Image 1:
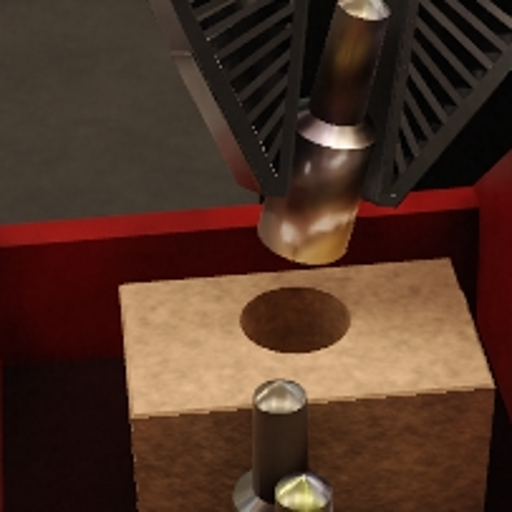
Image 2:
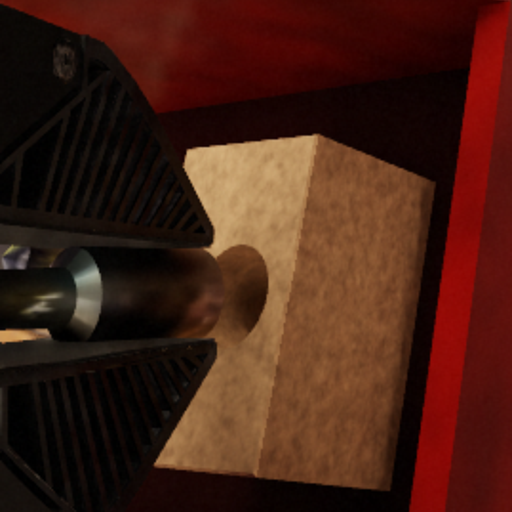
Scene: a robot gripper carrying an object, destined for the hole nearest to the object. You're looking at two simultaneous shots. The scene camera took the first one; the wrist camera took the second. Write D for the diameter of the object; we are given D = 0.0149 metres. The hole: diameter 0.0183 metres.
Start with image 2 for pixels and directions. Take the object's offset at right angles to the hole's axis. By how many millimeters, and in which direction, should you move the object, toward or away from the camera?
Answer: 6 mm away from the camera

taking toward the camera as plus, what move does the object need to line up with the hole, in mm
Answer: -6 mm

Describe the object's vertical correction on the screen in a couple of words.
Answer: Move it up

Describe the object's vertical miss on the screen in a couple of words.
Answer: Too far down

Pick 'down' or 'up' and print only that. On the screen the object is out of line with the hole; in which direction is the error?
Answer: down

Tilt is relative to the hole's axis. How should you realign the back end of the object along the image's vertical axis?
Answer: Tilt it up

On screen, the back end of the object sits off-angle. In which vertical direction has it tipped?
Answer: Down

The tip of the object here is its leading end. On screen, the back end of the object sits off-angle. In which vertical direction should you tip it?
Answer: Up
